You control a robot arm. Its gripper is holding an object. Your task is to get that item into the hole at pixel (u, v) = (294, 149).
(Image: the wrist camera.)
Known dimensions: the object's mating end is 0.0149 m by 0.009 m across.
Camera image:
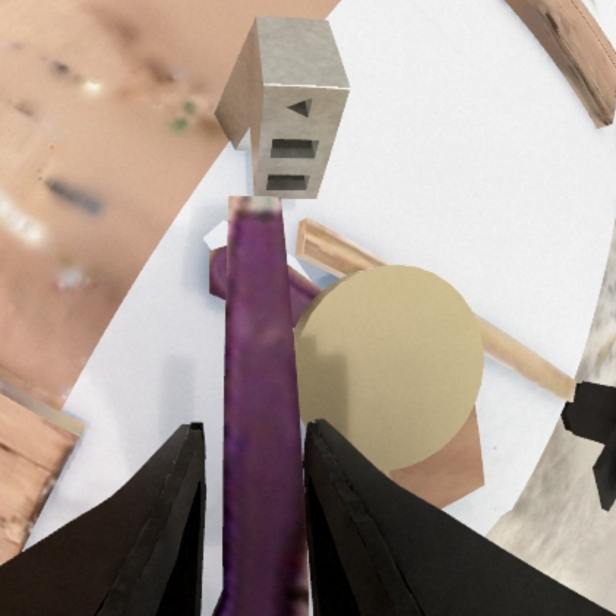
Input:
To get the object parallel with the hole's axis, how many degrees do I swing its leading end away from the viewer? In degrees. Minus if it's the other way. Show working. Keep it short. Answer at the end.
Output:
If it were straight, the object would be seen about 56° from end-on
It's seen about 61° from end-on
Its back end leans 61 - 56 = 5° away from the viewer, so its leading end points toward the viewer
So: 5

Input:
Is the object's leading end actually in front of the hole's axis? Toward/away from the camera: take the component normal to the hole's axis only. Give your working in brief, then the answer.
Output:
Leading end at (254, 202), hole at (294, 149)
Gap along the axis ≈ 30.9 mm
Pushed straight in, it lands at (250, 123)
Its miss has a component of 29.8 px toward the viewer
Scale that way ≈ 2.03 px/mm
Offset = 29.8 / 2.03 = 14.7 mm
So: yes

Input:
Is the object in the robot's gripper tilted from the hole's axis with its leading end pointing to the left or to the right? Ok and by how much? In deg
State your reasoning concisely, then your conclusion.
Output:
Leading end at (254, 202)
50 mm back along its center line: (260, 391)
If it were straight, that would be at (264, 389)
The difference has a component of 5.7 px to the left
At about 4.26 px/mm, that's 5.7 / 4.26 = 1.3 mm
Its back end leans asin(1.3 / 50) = 1° that way, so its leading end points to the right
So: right, 1°

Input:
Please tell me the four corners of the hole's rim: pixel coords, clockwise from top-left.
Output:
(272, 139), (319, 140), (314, 158), (270, 158)

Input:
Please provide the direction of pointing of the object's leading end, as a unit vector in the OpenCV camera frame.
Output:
[-0.02, -0.96, 0.26]
